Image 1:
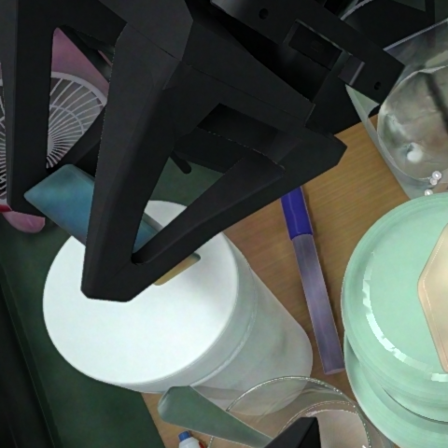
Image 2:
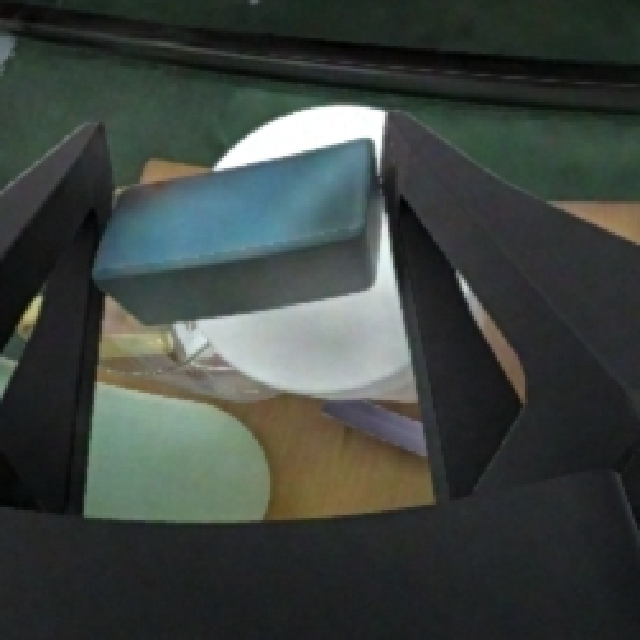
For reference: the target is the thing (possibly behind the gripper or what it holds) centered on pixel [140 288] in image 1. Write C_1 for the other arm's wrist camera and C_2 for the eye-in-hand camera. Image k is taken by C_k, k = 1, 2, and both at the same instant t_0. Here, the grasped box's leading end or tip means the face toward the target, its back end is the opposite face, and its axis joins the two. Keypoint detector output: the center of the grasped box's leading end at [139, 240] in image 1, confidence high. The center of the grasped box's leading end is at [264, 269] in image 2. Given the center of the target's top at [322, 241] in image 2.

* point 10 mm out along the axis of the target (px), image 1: [128, 281]
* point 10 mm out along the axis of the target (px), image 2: [311, 230]
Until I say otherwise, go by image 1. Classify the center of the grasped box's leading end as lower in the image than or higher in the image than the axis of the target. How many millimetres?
7.8 mm higher
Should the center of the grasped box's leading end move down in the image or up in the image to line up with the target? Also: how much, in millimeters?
7.8 mm down
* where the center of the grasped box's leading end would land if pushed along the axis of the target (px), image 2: [310, 301]
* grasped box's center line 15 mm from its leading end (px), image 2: [246, 238]
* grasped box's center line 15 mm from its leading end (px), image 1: [111, 225]
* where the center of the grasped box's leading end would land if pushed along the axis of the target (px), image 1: [175, 268]
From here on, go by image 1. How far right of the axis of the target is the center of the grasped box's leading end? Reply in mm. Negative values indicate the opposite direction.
12.1
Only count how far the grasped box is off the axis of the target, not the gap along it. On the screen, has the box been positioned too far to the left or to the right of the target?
It has been positioned too far to the right.
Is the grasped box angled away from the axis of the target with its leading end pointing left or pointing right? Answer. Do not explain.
right
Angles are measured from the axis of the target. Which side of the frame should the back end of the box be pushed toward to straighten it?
Right
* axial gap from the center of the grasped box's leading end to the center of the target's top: 33.3 mm
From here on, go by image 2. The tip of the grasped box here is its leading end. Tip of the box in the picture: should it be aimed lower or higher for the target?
higher
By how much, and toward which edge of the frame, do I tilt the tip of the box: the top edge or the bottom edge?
7.0° toward the top edge
